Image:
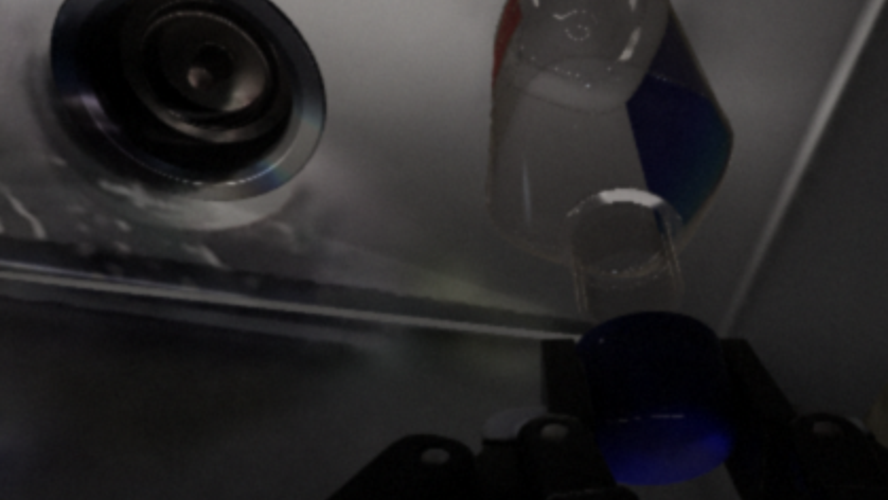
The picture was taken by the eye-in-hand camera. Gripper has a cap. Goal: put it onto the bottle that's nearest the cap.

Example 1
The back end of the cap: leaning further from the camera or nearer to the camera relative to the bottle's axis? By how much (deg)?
10° further

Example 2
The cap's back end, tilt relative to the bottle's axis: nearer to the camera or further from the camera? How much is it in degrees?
10° further

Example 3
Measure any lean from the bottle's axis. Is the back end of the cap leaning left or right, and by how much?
Left, 3°

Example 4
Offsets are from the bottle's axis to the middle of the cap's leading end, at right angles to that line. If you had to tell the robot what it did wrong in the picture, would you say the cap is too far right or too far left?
I'd say it's too far right.

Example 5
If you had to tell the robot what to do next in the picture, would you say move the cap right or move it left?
I'd say move it left.

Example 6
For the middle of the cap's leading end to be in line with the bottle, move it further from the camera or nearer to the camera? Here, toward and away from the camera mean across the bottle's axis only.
further

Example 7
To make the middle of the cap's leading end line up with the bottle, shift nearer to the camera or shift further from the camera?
further

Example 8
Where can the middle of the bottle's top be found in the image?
(629, 294)

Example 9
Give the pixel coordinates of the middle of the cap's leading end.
(645, 356)

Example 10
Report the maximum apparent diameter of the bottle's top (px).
109

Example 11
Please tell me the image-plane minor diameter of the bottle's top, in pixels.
82

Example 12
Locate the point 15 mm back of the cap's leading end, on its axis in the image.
(654, 421)

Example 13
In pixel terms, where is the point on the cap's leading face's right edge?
(721, 346)

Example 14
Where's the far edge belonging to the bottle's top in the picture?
(637, 333)

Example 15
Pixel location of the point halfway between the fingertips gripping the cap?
(639, 378)

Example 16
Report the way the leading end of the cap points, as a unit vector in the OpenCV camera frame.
[-0.02, -0.72, 0.70]

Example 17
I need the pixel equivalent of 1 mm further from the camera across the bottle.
3.3

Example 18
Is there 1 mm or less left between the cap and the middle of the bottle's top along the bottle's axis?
no

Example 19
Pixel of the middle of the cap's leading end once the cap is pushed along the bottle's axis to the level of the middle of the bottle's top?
(631, 287)

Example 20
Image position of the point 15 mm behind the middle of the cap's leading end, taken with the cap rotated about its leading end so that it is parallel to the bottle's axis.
(656, 412)

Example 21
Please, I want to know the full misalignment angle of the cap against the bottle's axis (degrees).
11
